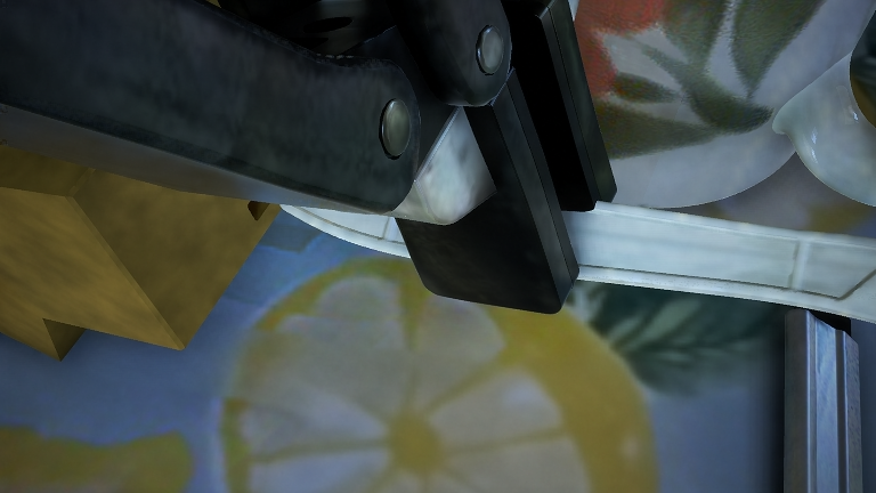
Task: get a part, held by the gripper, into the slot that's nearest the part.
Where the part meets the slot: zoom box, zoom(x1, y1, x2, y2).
zoom(200, 120, 340, 260)
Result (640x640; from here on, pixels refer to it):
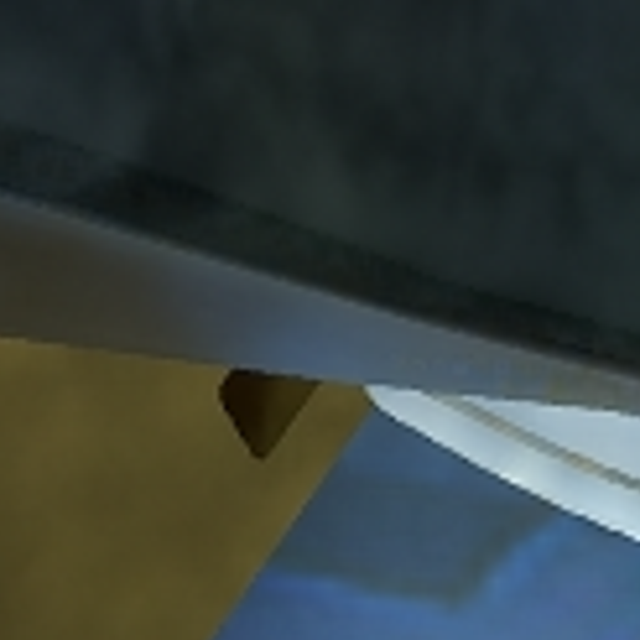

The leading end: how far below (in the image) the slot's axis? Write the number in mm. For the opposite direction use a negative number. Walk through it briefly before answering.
Leading end at (385, 363), slot at (321, 311)
Gap along the axis ≈ 2.2 mm
Pushed straight in, it lands at (335, 356)
Its miss has a component of 42.7 px down in the image
Scale that way ≈ 28.53 px/mm
Offset = 42.7 / 28.53 = 1.5 mm
Answer: 1.5

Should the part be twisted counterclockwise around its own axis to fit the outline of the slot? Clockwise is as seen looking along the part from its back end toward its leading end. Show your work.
Across its leading end, its midline runs from (368, 416) to (401, 310)
Matched to the slot, that would run from (356, 404) to (413, 323)
So it's rolled about 25° counterclockwise
Answer: no

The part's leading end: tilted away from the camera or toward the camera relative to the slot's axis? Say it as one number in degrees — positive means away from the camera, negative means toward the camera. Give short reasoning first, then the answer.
Leading end at (385, 363)
10 mm back along its center line: (615, 395)
If it were straight, that would be at (616, 395)
The difference has a component of 0.9 px toward the camera
At about 17.19 px/mm, that's 0.9 / 17.19 = 0.1 mm
Its back end leans asin(0.1 / 10) = 1° that way, so its leading end points away from the camera
Answer: 1

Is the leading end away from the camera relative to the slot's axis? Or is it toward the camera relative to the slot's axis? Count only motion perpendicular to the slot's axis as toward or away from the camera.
away
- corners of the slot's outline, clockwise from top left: (381, 159), (423, 235), (260, 468), (214, 392)
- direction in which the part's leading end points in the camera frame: [-0.85, -0.13, 0.51]
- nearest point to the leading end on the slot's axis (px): (371, 318)
